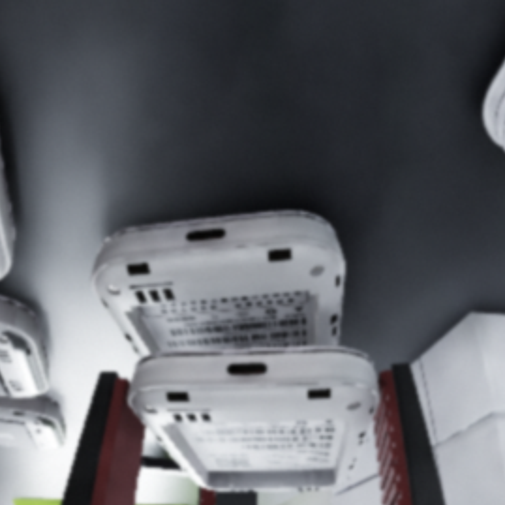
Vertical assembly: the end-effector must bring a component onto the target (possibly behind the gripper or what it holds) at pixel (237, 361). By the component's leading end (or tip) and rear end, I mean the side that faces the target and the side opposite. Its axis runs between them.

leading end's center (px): (263, 418)
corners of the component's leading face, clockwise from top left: (127, 345), (373, 337), (343, 457), (202, 460)
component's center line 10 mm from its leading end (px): (263, 447)
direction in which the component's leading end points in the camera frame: [0.00, -0.80, 0.60]
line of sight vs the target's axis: 66 deg
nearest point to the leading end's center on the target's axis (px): (239, 403)
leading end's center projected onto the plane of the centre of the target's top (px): (261, 380)
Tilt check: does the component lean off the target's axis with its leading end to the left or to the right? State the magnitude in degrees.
right, 3 deg
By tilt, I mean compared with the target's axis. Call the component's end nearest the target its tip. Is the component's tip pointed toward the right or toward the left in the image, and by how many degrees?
Toward the right, 3°
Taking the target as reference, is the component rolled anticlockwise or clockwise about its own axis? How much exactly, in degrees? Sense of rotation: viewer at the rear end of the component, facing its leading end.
clockwise, 1 deg
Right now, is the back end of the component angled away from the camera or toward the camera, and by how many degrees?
Toward the camera, 2 degrees
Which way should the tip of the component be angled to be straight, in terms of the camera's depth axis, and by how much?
Toward the camera, 2°
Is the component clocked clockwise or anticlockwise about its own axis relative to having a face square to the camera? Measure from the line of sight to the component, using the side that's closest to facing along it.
anticlockwise
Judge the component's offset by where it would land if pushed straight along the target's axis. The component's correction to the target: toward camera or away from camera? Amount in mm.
Toward camera, 17 mm.
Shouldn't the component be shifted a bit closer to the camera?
Yes
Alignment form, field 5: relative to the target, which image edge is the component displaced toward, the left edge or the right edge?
Right edge
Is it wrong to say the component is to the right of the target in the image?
No
